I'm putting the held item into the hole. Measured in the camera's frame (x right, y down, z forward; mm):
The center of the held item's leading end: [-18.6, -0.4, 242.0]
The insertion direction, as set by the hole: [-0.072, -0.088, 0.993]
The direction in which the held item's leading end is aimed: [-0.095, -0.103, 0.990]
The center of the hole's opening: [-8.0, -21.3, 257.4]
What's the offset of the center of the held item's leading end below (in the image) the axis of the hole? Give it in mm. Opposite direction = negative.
19.5
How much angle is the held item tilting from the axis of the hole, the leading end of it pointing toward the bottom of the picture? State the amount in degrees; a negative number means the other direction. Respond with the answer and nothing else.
-1
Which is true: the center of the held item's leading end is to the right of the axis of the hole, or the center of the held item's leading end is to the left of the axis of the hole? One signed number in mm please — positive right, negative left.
-11.8
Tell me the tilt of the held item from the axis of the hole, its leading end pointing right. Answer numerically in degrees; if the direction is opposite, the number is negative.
-1
